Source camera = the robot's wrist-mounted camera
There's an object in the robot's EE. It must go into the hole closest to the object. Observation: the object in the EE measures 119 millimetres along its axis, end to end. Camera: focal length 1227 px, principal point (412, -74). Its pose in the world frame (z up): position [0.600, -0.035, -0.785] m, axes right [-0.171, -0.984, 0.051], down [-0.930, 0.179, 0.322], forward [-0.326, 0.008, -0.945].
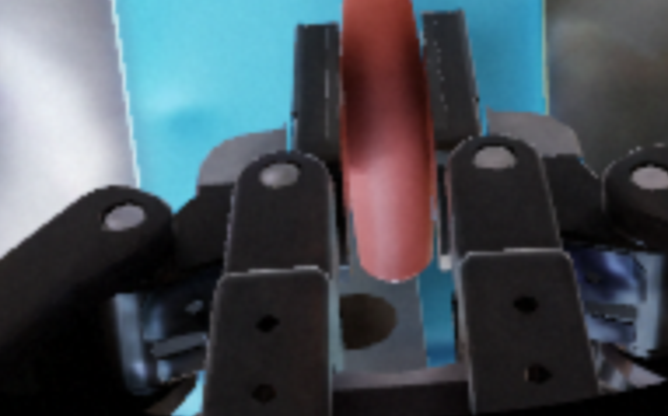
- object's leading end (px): (396, 267)
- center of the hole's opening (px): (353, 320)
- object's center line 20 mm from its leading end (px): (389, 158)
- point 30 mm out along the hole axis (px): (338, 164)
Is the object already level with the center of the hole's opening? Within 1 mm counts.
no
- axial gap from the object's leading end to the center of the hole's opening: 11.9 mm
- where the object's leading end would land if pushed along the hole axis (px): (401, 328)
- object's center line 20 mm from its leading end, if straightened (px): (388, 159)
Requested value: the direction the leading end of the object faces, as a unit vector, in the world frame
[-0.99, 0.12, 0.01]
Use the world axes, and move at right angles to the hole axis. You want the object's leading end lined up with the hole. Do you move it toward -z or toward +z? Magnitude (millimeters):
3.0 mm -z
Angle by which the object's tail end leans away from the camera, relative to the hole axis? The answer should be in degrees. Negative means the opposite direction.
1
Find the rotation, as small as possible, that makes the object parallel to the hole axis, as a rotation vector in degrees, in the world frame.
[0, -1, 0]
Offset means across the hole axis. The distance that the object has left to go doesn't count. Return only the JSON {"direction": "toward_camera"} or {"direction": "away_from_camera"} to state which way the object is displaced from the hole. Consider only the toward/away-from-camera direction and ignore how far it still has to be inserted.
{"direction": "toward_camera"}
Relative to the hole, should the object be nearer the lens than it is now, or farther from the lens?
Farther
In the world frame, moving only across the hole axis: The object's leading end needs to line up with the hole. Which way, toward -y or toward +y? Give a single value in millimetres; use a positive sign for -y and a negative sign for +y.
-8.0
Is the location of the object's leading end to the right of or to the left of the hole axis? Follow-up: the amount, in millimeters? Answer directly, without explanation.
7.9 mm right
